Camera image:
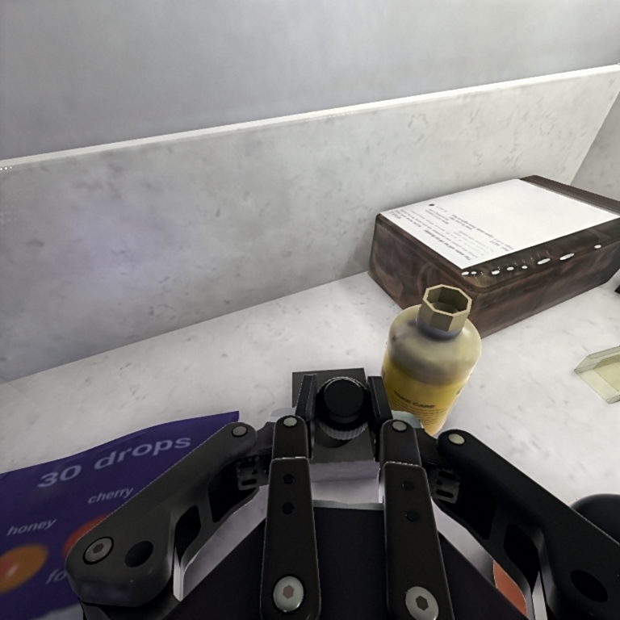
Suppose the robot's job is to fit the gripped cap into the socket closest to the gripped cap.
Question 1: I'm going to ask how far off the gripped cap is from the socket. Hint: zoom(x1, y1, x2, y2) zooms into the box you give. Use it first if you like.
zoom(260, 360, 420, 520)
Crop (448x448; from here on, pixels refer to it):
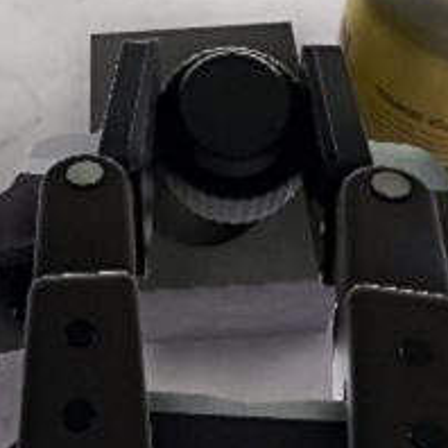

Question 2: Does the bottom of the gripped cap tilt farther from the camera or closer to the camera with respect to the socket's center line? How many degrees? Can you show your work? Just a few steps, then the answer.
If it were straight, the gripped cap would be seen about 28° from end-on
It's seen about 19° from end-on
Its top leans 28 - 19 = 9° closer to the camera, so its bottom points farther from the camera
Answer: 9° farther

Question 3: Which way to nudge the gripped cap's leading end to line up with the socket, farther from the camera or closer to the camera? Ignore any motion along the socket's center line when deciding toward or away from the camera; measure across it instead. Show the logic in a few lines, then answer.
Bottom at (231, 146), socket at (199, 175)
Gap along the axis ≈ 26.2 mm
Pushed straight in, it lands at (228, 209)
Its miss has a component of 32.6 px closer to the camera
Scale that way ≈ 4.7 px/mm
Offset = 32.6 / 4.7 = 6.9 mm
Answer: Farther

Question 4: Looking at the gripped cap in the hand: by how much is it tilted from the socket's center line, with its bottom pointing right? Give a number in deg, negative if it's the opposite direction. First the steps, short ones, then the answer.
Bottom at (231, 146)
20 mm back along its center line: (233, 103)
If it were straight, that would be at (234, 87)
The difference has a component of 0.8 px left
At about 6.1 px/mm, that's 0.8 / 6.1 = 0.1 mm
Its top leans asin(0.1 / 20) = 0° that way
Answer: 0

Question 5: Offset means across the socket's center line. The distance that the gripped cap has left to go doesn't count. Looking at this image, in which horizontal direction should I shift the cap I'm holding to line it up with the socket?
To the left.

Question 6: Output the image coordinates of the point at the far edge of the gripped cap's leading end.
(232, 75)

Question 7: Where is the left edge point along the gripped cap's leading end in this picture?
(156, 142)

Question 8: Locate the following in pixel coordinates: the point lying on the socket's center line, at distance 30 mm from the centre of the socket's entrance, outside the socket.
(198, 99)
